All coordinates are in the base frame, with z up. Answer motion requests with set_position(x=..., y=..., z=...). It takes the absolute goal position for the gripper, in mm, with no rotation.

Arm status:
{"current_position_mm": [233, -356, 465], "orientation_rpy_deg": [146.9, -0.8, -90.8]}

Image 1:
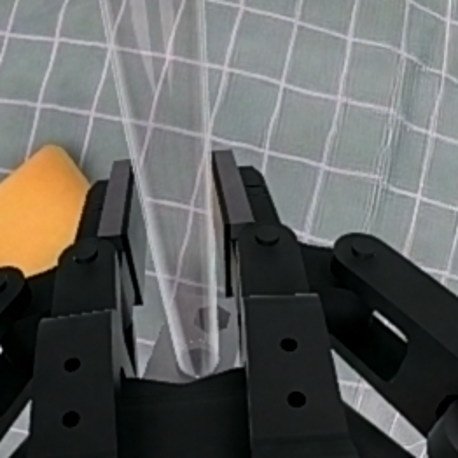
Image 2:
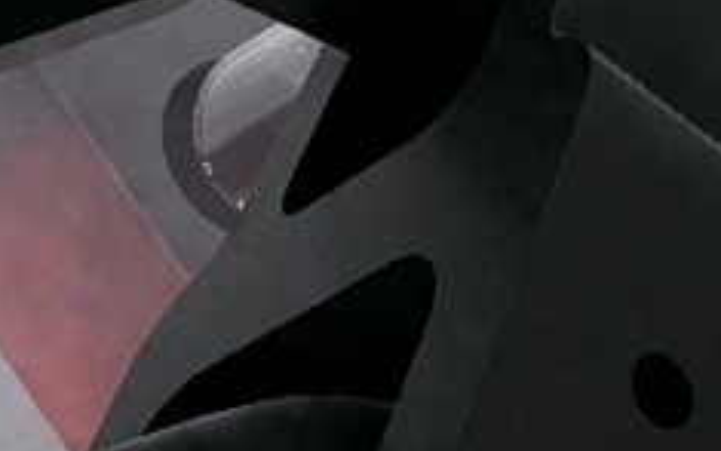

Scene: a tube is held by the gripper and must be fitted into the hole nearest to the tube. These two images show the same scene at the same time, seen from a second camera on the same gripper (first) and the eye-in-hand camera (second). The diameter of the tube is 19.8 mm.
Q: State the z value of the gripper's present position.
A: 465 mm
